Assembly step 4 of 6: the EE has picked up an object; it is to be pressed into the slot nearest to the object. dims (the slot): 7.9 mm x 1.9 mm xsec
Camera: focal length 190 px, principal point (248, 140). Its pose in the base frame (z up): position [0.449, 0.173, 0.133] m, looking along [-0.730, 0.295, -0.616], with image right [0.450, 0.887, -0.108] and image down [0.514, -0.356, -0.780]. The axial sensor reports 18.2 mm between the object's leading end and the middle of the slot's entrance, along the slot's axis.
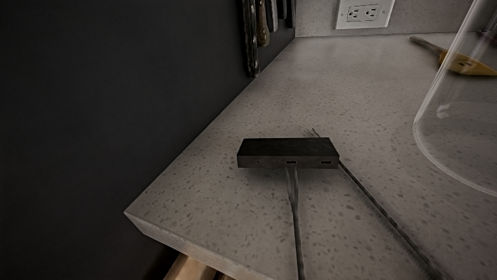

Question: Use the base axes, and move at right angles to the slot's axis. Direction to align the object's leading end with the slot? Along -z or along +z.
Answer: -z
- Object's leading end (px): (290, 167)
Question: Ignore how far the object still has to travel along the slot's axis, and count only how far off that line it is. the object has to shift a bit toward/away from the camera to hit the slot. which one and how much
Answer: away, 7 mm
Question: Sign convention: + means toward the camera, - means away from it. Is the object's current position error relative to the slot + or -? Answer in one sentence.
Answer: The error is +.
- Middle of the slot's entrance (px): (291, 162)
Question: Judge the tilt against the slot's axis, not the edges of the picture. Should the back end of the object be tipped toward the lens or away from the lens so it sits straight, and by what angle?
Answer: Toward the lens, 10°
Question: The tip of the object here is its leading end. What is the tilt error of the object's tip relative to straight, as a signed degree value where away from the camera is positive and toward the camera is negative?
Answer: -10°
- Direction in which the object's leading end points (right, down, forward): [0.12, -0.55, 0.83]
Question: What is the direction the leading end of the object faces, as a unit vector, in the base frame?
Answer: [-0.84, 0.54, -0.09]
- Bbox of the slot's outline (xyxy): [285, 161, 296, 163]
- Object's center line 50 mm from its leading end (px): (298, 243)
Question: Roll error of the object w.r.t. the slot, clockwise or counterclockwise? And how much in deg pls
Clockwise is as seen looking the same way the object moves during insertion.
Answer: Hard to tell from this view: somewhere between 9 degrees clockwise and 19 degrees counterclockwise. A closer look or another angle would help.
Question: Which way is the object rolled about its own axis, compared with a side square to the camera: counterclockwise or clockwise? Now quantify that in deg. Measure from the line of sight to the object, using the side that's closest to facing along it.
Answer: Hard to tell from this view: probably between 11 degrees clockwise and 17 degrees counterclockwise. A closer look or another angle would help.
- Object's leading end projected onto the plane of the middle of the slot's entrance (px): (289, 154)
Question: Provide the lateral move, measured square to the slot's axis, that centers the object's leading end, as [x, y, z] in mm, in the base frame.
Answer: [2.2, 0.2, -6.4]
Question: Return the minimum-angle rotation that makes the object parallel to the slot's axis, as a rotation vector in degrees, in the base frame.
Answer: [-5, -8, -1]
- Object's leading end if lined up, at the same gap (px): (292, 175)
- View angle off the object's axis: 42 degrees
